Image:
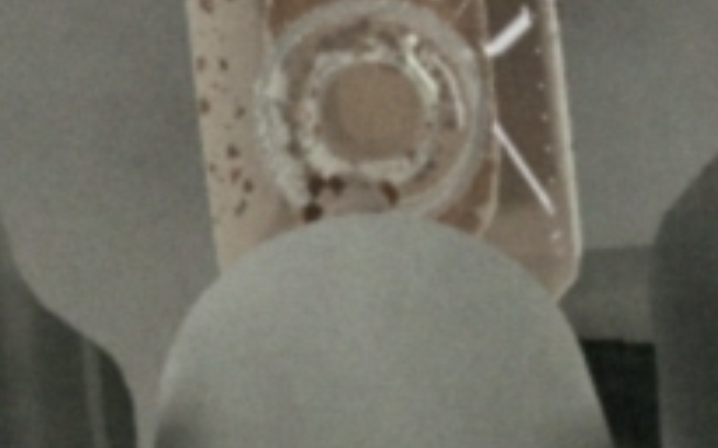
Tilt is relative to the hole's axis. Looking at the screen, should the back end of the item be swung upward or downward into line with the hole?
upward

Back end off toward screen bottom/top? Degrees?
Toward screen bottom, 9°

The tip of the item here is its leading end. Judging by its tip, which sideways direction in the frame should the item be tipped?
Right

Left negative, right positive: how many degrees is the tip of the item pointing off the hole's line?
-6°

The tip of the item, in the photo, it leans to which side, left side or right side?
left

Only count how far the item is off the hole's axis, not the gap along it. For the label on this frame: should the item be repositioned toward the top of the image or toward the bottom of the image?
Top
